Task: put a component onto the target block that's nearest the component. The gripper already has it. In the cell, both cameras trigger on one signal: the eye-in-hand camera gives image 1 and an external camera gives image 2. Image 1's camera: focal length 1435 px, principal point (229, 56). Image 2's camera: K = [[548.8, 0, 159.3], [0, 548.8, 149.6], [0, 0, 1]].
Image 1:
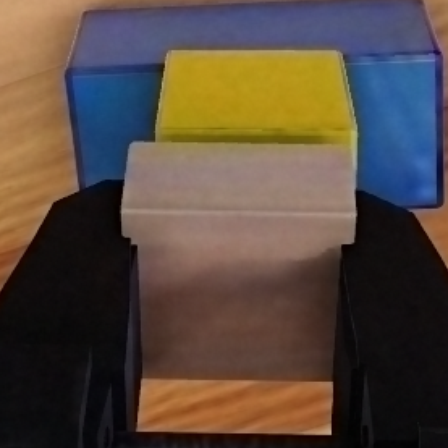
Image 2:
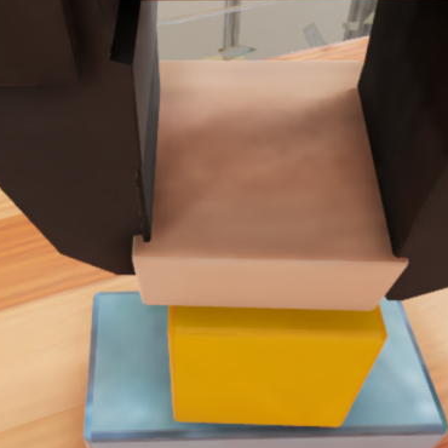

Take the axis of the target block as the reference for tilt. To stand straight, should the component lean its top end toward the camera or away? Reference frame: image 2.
away
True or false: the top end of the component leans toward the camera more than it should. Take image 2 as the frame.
True
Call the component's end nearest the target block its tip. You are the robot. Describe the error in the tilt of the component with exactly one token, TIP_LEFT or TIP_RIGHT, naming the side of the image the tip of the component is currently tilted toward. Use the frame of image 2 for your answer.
TIP_LEFT
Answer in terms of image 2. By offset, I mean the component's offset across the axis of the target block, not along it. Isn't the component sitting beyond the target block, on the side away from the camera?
Yes
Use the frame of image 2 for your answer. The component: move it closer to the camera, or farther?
Closer
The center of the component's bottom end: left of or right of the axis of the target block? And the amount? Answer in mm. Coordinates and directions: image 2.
left, 2.8 mm
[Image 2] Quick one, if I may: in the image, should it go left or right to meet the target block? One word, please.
right
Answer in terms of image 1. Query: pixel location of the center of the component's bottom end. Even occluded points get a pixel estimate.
(239, 227)
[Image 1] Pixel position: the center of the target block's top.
(256, 222)
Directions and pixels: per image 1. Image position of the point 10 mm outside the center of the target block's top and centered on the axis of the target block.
(256, 259)
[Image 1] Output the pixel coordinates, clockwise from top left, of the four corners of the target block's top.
(153, 128), (359, 129), (353, 312), (158, 311)
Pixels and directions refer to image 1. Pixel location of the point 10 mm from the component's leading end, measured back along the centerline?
(238, 276)
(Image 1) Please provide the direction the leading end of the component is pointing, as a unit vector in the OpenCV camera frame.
[0.02, -0.56, 0.83]
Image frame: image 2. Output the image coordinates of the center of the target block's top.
(266, 241)
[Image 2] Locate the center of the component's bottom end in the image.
(251, 207)
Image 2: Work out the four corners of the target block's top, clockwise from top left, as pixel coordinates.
(172, 169), (345, 170), (392, 338), (165, 332)
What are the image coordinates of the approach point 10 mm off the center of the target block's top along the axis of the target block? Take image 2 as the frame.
(273, 195)
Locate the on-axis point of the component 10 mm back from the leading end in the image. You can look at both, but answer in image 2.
(257, 168)
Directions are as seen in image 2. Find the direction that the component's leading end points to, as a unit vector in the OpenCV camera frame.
[0.05, 0.58, 0.81]
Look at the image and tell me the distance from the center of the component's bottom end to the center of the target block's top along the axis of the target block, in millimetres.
5.1 mm
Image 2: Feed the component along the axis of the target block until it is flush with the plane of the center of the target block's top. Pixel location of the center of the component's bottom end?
(248, 230)
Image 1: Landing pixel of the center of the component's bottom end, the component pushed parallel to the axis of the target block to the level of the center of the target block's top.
(239, 209)
